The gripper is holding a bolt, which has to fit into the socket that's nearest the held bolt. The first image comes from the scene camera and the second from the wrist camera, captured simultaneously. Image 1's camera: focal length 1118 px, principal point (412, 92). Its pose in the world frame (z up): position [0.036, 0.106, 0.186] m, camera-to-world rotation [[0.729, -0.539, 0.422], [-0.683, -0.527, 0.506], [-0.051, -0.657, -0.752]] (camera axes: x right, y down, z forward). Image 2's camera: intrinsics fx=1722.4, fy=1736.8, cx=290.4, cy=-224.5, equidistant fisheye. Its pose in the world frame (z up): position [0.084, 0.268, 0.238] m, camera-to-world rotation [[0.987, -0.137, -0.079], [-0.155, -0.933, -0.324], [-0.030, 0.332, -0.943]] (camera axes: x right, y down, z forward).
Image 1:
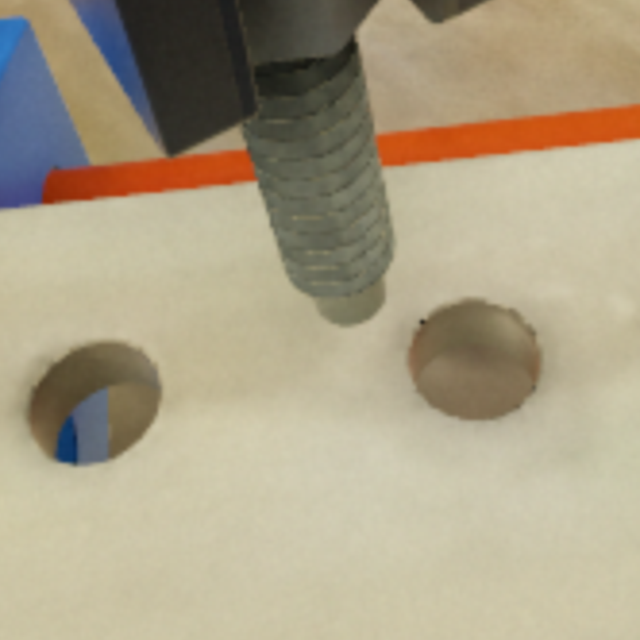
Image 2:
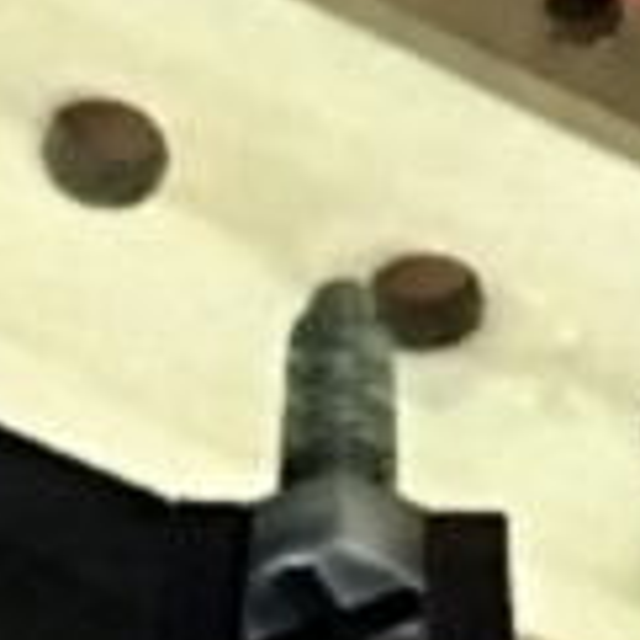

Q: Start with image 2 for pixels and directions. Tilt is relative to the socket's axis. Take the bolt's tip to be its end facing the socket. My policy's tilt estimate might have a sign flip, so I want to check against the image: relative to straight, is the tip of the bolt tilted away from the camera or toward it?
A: The tip is tilted away from the camera.
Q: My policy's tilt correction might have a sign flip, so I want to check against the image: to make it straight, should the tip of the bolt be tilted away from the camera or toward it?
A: The tip should be tilted toward the camera.
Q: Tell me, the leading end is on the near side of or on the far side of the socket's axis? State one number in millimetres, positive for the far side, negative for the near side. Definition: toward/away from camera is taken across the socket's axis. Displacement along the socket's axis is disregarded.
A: -8.4
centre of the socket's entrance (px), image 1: (474, 357)
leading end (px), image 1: (350, 297)
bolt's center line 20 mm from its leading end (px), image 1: (318, 168)
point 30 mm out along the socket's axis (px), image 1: (470, 191)
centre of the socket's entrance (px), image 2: (423, 304)
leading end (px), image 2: (341, 304)
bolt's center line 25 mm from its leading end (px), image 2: (338, 444)
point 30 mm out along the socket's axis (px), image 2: (434, 480)
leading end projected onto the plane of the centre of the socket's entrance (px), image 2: (342, 247)
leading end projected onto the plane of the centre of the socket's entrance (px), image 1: (360, 349)
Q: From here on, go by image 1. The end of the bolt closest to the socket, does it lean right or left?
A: It leans right.
